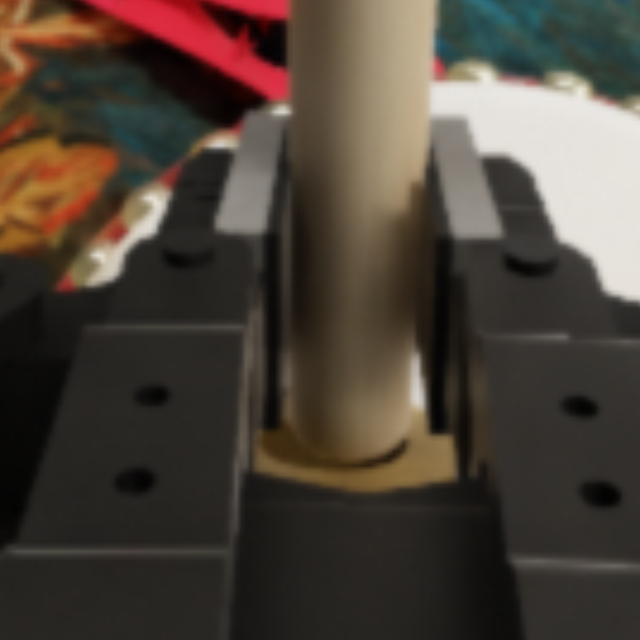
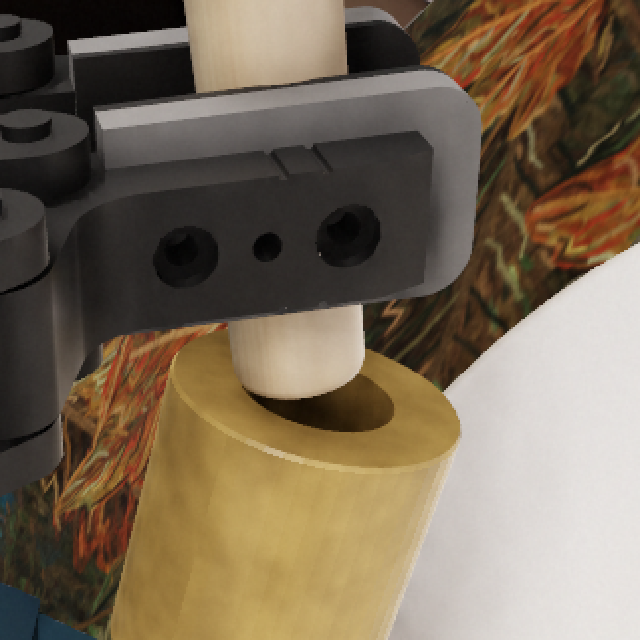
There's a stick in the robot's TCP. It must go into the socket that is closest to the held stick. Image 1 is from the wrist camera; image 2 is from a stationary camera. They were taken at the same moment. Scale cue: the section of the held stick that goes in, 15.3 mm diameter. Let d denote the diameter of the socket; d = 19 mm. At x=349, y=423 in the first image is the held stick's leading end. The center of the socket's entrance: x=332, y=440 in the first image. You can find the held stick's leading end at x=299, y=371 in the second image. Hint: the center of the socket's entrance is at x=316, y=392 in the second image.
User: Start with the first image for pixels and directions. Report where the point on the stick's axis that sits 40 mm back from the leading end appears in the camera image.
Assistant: x=358, y=133
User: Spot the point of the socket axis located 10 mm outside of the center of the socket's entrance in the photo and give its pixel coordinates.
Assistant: x=334, y=361
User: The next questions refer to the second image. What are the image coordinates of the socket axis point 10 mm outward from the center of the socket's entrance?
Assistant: x=339, y=315
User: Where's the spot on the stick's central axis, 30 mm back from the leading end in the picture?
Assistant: x=275, y=123
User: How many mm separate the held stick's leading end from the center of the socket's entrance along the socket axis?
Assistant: 3.5 mm
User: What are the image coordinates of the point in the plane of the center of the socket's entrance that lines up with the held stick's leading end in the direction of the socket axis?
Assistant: x=291, y=397
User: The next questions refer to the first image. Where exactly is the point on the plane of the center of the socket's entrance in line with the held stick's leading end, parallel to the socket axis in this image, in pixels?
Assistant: x=348, y=451
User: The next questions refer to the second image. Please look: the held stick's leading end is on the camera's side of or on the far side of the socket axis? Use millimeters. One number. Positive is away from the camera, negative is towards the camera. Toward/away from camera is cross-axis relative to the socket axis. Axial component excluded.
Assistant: -3.1
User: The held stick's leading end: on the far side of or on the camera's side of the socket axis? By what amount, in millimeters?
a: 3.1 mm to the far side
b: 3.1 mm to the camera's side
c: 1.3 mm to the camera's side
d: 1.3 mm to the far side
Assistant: b
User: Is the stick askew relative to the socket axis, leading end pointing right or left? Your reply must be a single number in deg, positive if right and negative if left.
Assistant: 19
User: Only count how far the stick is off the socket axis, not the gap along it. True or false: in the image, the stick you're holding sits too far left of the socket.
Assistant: True
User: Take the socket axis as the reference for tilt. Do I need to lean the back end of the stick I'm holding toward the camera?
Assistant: No.
